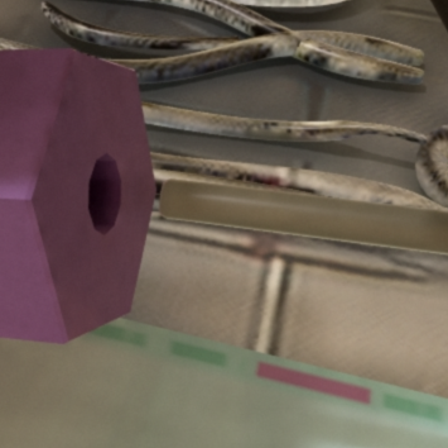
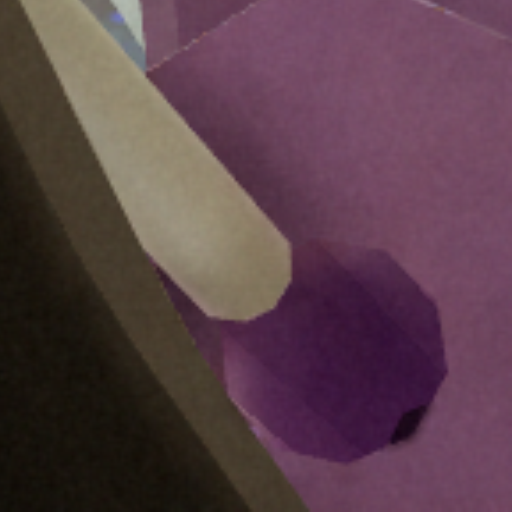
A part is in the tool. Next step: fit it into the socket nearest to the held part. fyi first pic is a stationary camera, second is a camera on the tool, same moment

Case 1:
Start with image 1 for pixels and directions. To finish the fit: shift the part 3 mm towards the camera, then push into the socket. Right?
No. Swing the part's tail end 4.8° up in the image and 10.7° towards the camera, pivoting on its leading end. Then make that move, and guide it straight in.
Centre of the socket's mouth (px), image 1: (105, 194)
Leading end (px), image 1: (162, 197)
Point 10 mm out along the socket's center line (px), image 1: (175, 196)
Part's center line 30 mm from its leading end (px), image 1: (388, 225)
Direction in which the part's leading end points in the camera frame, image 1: [-0.98, -0.12, 0.13]
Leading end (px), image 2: (245, 276)
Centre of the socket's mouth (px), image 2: (331, 348)
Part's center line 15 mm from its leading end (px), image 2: (108, 125)
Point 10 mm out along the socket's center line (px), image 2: (271, 290)
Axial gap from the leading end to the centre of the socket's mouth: 7 mm
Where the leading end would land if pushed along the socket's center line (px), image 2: (289, 318)
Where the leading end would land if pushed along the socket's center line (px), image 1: (112, 195)
